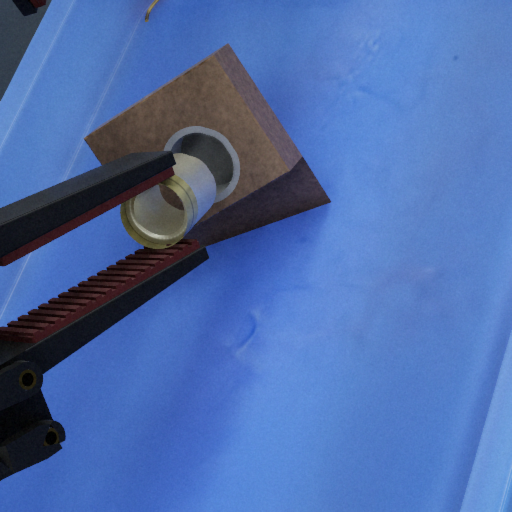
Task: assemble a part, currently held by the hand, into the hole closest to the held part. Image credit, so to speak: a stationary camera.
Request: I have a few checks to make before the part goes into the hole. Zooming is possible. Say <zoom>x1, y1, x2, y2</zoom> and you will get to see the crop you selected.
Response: <zoom>130, 90, 270, 230</zoom>
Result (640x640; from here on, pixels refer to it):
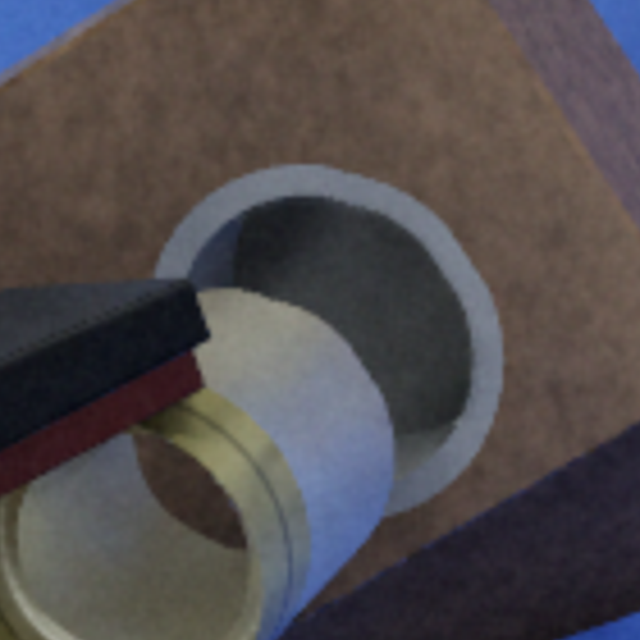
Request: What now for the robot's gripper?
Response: Shift the part 2.6 mm left and 1.6 mm toward the bottom of the picture. Then slide it straight in.
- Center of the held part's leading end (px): x=246, y=438
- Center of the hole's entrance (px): x=324, y=344
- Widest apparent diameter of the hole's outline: 312 px
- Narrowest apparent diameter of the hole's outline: 278 px
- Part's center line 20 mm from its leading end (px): x=155, y=527
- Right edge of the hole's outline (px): x=473, y=358
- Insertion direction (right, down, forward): [0.28, -0.36, 0.89]
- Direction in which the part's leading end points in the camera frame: [0.28, -0.36, 0.89]
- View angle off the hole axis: 26 deg
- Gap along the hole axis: 26.3 mm
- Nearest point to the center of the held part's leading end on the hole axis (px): x=213, y=455
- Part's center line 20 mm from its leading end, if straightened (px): x=156, y=528
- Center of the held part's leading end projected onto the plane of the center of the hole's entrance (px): x=355, y=328
